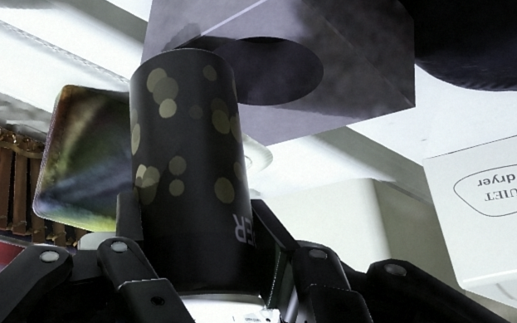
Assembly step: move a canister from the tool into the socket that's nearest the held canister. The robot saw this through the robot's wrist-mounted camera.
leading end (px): [180, 78]
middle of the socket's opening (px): [260, 75]
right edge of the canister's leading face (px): [232, 73]
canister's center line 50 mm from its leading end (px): [192, 197]
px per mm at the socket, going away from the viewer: 1.5
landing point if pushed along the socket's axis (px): [182, 66]
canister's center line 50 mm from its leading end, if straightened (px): [161, 197]

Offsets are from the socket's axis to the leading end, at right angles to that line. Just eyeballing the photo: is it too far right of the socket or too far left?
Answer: It's too far left.

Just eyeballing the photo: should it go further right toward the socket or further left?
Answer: It should go further right.

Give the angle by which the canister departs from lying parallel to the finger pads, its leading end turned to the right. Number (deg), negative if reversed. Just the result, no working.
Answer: -3.9

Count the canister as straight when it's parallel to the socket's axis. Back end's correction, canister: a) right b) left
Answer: b

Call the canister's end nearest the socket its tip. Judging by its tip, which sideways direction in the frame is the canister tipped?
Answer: Left
